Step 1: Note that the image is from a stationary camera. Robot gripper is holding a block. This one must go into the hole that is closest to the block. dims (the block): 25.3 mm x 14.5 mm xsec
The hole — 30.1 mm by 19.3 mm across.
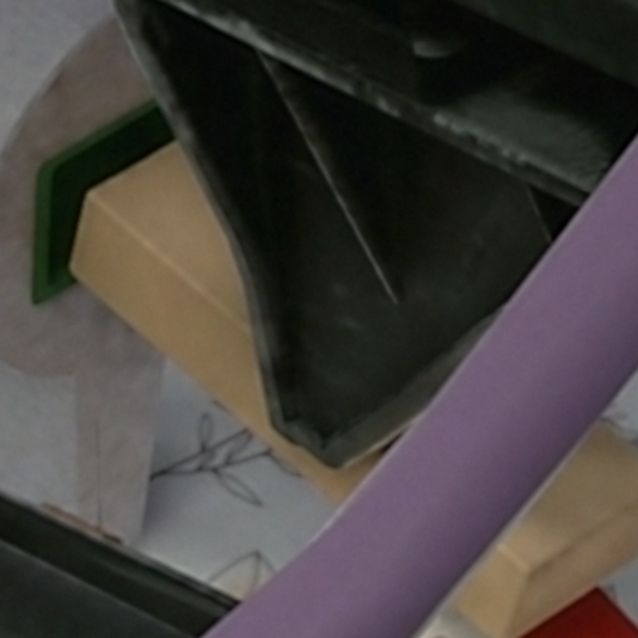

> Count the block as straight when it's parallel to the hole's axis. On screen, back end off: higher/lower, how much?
Lower, 7°

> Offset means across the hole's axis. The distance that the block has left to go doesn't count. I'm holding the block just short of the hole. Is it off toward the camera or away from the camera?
It's off toward the camera.

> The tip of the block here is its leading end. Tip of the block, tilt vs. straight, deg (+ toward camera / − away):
6°

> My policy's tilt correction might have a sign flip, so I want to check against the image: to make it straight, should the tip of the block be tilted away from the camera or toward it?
The tip should be tilted away from the camera.
